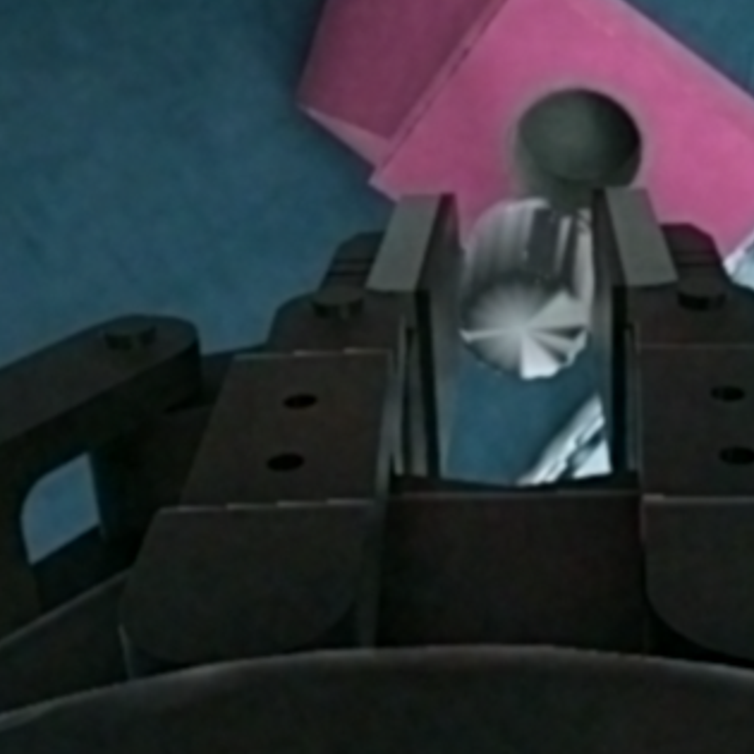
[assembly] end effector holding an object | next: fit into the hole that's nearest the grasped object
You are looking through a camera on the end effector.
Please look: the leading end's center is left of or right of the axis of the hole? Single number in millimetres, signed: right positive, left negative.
-3

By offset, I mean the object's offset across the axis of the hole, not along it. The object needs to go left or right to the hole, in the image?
Right

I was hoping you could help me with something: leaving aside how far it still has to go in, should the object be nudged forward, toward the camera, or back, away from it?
forward

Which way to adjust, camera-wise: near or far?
Near.

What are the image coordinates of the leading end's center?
[533, 253]

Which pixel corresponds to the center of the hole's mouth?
[576, 150]

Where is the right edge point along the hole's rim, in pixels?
[641, 161]

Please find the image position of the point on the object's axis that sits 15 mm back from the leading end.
[523, 315]

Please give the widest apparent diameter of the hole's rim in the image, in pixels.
132 px

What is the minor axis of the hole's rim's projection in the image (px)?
121 px

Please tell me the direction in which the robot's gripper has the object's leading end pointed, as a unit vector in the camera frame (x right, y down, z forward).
[0.12, -0.56, 0.82]

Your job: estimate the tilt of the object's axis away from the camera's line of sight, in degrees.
30°

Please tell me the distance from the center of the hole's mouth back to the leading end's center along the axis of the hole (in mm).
28 mm

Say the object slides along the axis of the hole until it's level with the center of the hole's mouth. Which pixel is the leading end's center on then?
[550, 163]

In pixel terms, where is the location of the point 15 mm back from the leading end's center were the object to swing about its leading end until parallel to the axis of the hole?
[522, 312]
